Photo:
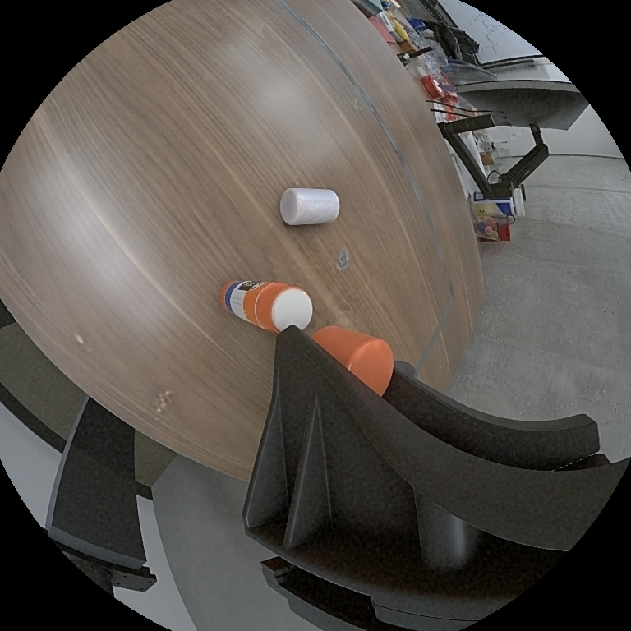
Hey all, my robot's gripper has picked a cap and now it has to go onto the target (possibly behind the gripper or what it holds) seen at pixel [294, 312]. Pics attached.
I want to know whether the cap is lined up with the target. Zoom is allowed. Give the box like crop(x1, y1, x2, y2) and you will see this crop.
crop(230, 250, 410, 430)
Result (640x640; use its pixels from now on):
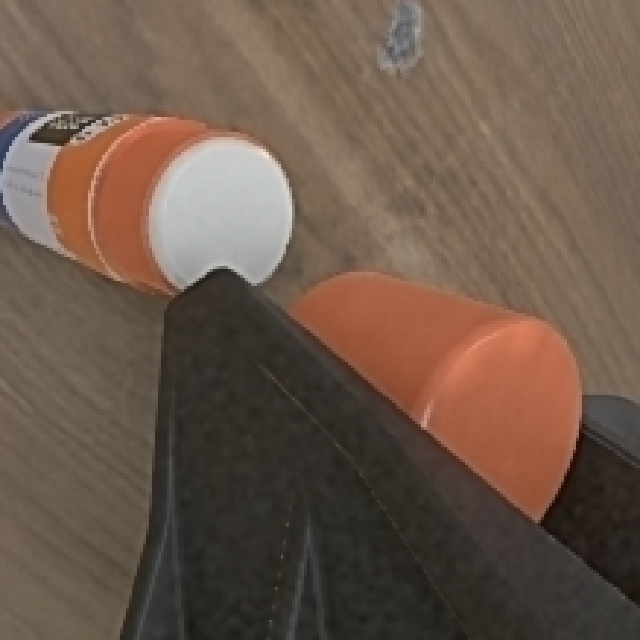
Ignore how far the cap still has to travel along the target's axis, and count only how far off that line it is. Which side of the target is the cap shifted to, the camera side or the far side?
The far side, 5.9 mm.
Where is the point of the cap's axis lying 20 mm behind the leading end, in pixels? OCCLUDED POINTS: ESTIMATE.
(473, 441)
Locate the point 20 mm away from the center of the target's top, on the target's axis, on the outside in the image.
(320, 244)
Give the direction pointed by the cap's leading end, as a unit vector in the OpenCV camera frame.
[-0.59, -0.15, 0.79]
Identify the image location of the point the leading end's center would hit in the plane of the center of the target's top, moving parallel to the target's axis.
(228, 333)
